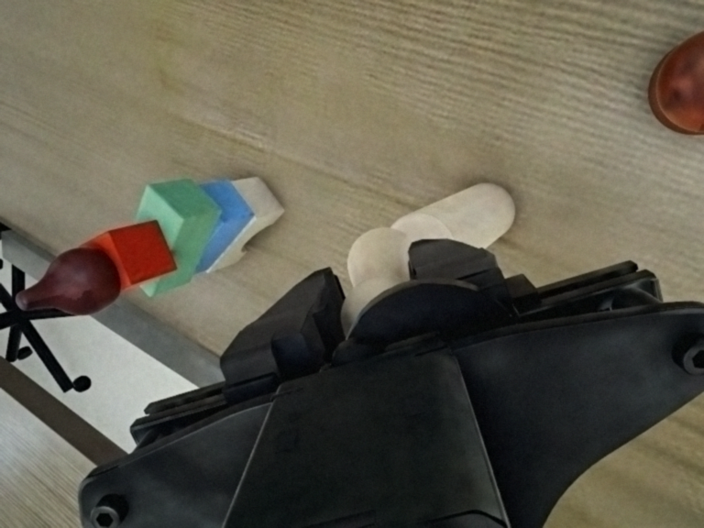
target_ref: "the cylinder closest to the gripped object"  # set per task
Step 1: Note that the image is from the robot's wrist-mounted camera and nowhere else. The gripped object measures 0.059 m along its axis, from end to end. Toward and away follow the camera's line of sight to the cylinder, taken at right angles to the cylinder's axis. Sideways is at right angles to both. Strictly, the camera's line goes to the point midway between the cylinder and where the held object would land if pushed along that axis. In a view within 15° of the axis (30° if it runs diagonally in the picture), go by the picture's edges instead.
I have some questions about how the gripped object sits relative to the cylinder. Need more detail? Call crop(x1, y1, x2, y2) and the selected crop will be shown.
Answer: crop(270, 140, 540, 410)
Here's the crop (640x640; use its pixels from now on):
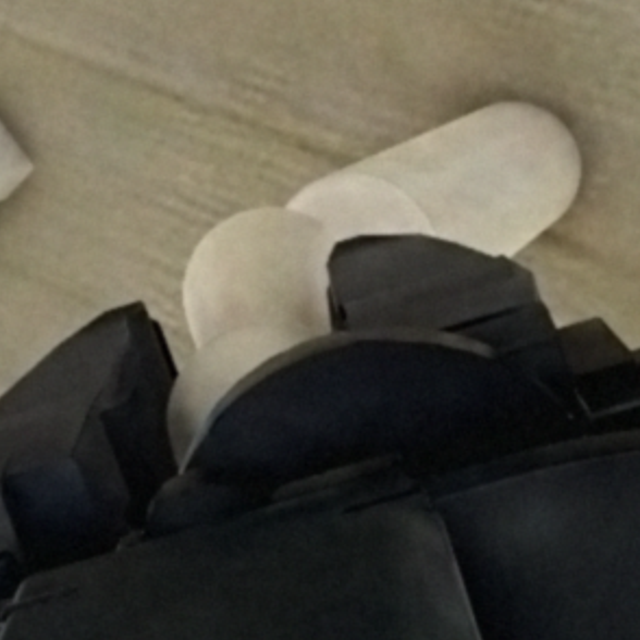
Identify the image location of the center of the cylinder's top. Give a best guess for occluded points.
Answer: (350, 266)
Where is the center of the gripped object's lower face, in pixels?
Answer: (271, 291)
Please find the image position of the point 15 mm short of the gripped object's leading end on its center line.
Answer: (270, 324)
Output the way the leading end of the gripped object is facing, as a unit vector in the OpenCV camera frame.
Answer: [0.06, -0.27, 0.96]
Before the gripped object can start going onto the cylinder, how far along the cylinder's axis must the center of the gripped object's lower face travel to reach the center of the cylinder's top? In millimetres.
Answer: 29.0 mm
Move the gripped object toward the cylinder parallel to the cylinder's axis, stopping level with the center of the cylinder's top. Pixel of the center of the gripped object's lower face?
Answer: (353, 245)
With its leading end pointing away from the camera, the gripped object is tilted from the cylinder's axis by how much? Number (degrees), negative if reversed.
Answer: 23
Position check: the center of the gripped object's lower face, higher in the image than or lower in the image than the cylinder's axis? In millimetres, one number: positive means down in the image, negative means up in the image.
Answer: -2.7
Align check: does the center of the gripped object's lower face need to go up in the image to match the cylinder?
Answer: no
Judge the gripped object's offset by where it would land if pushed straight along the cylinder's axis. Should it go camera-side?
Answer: No.
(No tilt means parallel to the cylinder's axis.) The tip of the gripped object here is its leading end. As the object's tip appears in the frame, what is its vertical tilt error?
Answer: Tip tilted up
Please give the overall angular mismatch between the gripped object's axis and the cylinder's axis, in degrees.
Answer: 26
